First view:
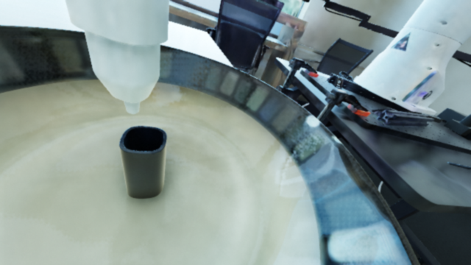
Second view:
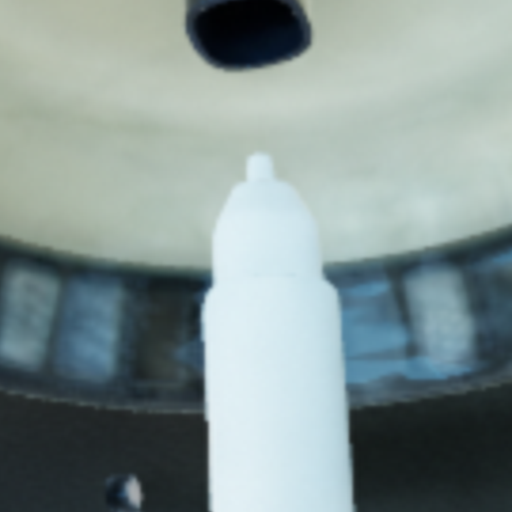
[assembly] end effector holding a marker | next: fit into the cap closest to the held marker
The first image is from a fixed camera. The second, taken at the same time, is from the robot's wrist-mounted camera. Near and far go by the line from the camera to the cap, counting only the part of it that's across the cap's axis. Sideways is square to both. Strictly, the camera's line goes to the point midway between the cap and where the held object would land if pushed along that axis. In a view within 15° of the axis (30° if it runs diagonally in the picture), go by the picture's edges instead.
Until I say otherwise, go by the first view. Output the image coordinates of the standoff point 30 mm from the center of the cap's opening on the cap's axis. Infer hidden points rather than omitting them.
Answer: (142, 73)
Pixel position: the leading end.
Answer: (133, 112)
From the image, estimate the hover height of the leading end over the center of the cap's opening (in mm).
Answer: 18.2
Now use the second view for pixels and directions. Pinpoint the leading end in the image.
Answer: (259, 156)
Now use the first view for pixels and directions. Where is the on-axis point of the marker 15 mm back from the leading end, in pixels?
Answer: (129, 70)
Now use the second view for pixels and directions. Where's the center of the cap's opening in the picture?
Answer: (249, 31)
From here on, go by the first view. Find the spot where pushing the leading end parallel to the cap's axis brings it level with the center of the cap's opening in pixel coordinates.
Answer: (136, 149)
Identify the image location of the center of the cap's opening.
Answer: (144, 138)
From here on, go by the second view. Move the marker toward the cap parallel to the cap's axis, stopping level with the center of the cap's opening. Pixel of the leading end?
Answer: (251, 61)
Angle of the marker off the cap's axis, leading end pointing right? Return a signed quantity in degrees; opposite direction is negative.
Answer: 0
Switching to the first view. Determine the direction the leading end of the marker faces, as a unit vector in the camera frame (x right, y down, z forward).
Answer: [-0.29, 0.75, 0.60]
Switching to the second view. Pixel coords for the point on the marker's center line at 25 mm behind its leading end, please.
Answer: (270, 306)
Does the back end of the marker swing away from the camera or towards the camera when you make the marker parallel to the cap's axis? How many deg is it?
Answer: 1° towards
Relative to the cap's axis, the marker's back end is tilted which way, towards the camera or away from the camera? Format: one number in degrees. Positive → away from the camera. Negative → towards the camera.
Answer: 1
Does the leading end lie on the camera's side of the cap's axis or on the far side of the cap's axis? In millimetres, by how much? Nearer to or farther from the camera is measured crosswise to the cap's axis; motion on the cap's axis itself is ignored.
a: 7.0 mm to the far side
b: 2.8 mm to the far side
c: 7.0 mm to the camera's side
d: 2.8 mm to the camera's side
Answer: a
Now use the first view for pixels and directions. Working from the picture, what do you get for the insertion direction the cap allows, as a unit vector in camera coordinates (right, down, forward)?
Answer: [-0.30, 0.75, 0.59]
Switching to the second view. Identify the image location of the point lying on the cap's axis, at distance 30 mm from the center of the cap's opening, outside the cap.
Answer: (263, 196)
